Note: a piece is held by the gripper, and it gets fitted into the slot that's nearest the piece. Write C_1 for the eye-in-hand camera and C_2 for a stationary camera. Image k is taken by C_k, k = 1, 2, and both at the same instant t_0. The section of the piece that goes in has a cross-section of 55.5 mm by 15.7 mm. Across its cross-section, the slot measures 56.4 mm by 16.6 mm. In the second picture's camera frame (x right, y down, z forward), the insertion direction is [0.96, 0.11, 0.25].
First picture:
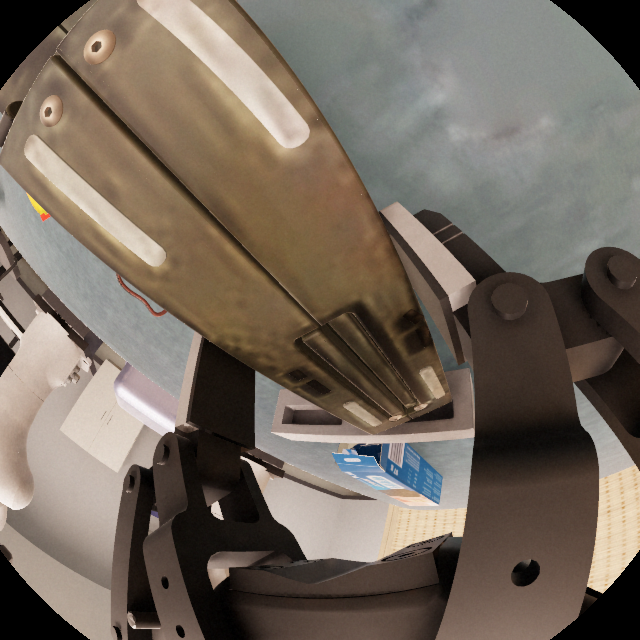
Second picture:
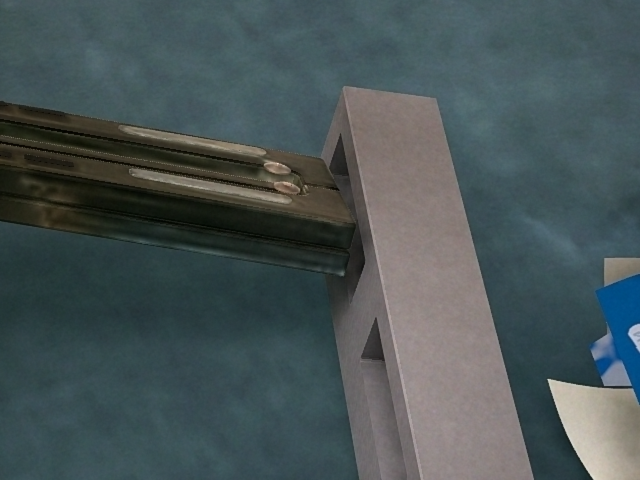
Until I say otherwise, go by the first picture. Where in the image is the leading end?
(408, 408)
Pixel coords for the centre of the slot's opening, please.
(410, 410)
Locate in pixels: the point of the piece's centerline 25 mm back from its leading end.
(398, 397)
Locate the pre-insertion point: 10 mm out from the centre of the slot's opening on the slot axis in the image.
(405, 405)
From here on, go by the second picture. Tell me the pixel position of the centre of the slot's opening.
(345, 216)
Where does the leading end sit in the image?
(334, 215)
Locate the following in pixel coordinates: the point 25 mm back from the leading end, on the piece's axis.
(249, 201)
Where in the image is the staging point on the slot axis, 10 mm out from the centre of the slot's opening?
(311, 212)
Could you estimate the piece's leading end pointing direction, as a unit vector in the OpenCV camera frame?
[0.96, 0.16, 0.23]
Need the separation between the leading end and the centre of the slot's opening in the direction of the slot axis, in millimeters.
3.1 mm
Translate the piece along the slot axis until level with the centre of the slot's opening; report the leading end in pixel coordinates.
(345, 216)
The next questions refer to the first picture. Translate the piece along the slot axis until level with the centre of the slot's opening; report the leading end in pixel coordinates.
(409, 410)
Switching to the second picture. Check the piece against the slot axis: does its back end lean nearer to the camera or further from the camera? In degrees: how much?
Further, 1°
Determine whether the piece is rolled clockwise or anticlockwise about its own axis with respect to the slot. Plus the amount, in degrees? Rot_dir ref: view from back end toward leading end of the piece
Anticlockwise, 20°
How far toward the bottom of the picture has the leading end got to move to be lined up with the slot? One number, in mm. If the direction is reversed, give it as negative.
-0.2
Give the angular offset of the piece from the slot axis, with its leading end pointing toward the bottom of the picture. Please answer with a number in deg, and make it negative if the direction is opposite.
3
